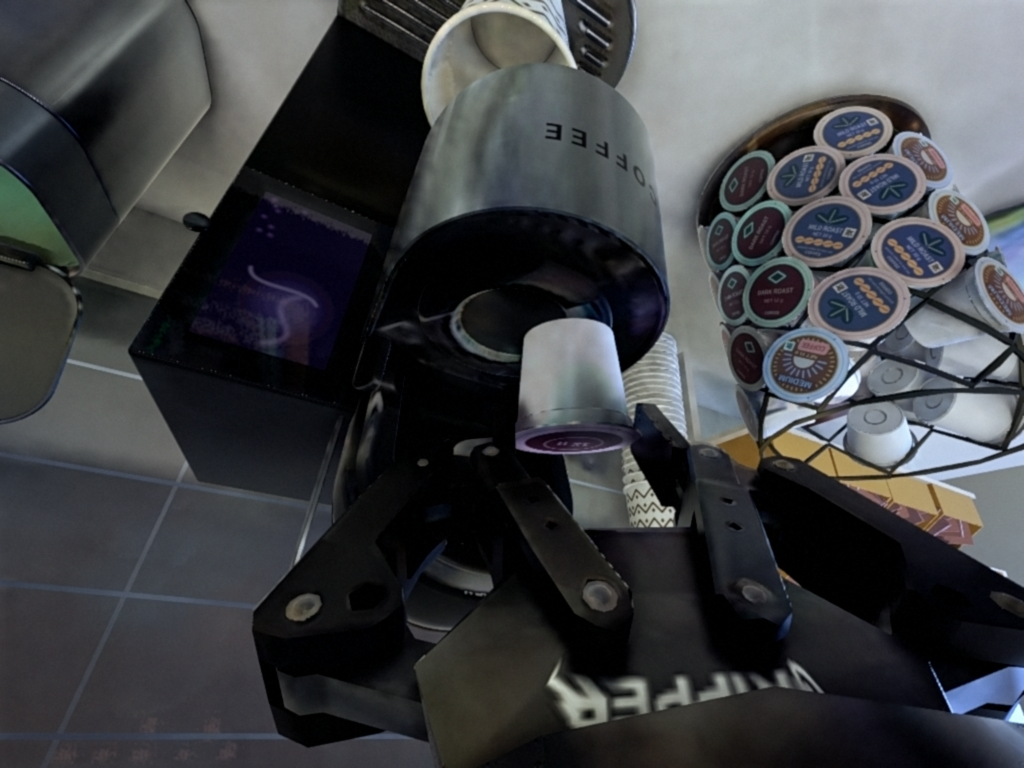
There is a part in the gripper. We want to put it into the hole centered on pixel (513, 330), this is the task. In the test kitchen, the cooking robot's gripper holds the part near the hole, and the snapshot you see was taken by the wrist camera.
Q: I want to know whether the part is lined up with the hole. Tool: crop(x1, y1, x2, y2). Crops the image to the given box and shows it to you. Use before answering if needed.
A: crop(290, 180, 750, 640)
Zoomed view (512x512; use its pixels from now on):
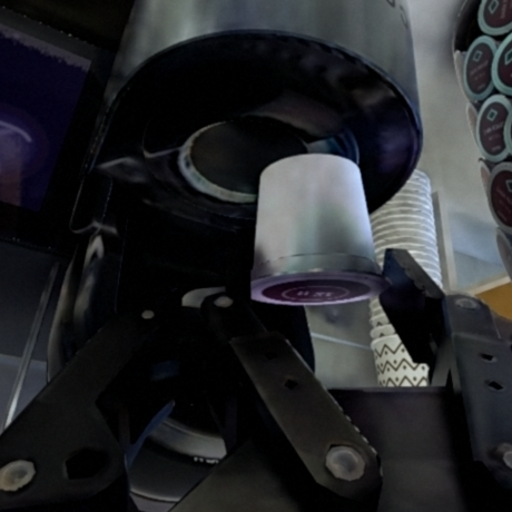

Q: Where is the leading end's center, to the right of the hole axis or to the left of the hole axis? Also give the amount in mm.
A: 23.5 mm right

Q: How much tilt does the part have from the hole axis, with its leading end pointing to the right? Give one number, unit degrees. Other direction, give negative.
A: -5

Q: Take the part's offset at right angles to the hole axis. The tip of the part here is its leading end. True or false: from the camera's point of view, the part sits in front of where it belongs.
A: True

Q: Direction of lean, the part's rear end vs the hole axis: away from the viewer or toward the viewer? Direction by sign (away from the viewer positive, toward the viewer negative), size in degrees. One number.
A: 9

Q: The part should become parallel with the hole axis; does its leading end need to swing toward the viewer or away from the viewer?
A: Away
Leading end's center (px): (309, 175)
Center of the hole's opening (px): (248, 168)
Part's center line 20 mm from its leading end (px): (312, 225)
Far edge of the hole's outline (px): (249, 204)
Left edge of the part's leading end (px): (260, 176)
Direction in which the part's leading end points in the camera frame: [-0.01, -0.94, 0.34]
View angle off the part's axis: 64°
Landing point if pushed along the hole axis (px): (309, 160)
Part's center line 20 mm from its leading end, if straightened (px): (308, 221)
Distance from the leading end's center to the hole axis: 24.5 mm
